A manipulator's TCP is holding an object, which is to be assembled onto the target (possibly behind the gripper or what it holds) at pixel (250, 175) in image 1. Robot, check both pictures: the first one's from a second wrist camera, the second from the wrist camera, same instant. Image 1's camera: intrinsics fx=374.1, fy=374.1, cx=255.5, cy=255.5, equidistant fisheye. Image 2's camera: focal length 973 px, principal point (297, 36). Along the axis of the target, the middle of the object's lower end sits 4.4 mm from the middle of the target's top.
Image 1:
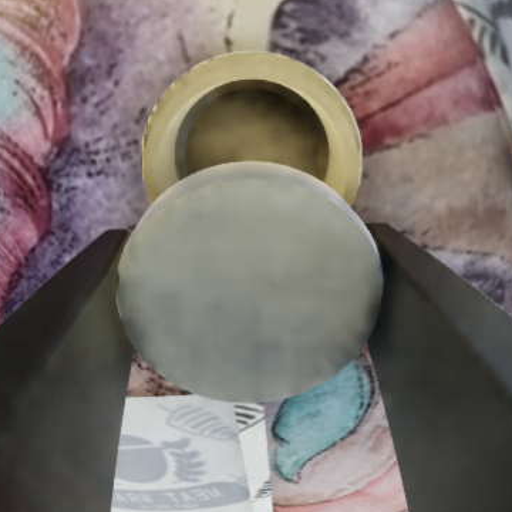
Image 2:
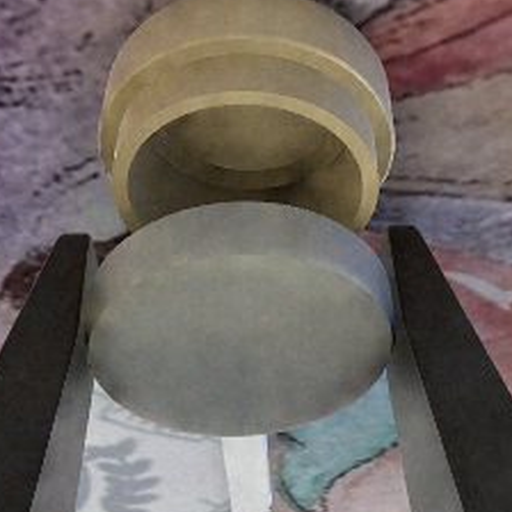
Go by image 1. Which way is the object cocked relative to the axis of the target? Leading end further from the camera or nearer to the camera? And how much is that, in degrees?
Further, 1°

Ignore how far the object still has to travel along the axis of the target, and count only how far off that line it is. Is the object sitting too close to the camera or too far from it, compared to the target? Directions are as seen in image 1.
Too far

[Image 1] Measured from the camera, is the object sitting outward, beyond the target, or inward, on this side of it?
Outward
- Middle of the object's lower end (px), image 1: (249, 284)
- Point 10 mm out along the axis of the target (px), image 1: (250, 195)
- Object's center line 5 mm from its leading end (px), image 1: (250, 301)
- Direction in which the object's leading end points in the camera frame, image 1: [-0.06, -0.44, 0.90]
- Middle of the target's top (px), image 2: (244, 191)
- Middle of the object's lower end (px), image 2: (240, 301)
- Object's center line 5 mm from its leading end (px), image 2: (241, 333)
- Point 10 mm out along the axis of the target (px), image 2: (242, 254)
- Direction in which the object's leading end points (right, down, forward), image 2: [-0.06, -0.61, 0.79]
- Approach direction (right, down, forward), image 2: [-0.01, -0.61, 0.79]
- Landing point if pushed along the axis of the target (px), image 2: (241, 274)
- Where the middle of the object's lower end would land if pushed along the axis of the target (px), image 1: (249, 270)
